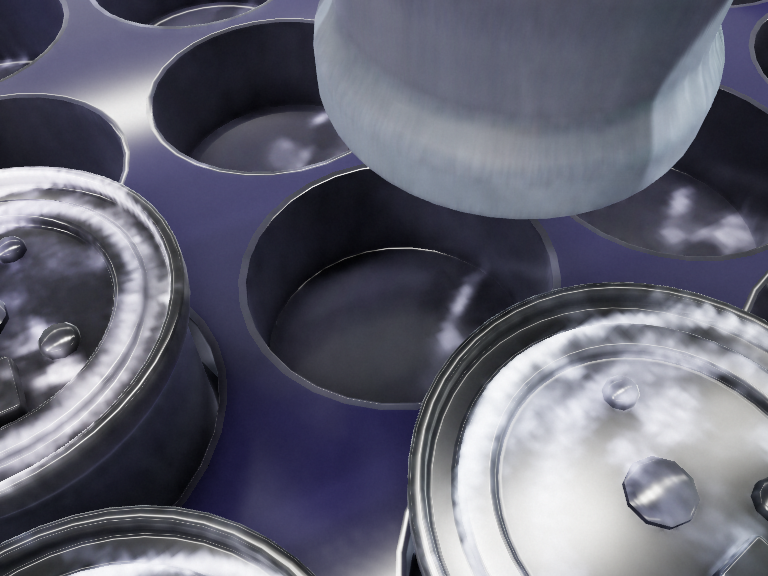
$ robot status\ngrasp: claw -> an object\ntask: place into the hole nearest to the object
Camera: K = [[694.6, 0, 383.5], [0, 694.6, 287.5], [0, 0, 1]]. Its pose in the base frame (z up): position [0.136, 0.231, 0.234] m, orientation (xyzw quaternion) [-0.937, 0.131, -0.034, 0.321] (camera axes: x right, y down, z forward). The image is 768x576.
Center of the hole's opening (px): (399, 268)
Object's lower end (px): (506, 73)
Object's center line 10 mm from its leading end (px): (514, 28)
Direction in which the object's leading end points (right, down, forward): [0.01, 0.53, 0.85]
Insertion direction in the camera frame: [0.02, 0.61, 0.79]
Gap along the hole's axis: 50.0 mm
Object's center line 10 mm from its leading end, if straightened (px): (513, 24)
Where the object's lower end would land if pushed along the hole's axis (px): (482, 248)

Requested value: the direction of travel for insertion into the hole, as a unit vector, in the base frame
[0.00, 0.00, -1.00]

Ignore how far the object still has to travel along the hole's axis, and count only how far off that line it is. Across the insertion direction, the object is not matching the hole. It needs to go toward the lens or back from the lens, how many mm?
Toward the lens, 7.9 mm.

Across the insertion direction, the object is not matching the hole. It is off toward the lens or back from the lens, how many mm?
Back from the lens, 7.9 mm.

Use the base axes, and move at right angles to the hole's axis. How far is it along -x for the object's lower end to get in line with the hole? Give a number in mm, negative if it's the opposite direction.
21.2

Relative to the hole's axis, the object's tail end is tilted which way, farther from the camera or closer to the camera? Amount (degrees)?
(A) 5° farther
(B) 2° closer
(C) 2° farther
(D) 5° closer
D

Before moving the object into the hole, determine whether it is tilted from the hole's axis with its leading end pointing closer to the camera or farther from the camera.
Farther

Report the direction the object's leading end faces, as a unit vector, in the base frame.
[0.02, 0.10, -1.00]

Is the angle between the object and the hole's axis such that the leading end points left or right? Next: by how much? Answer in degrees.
1° left
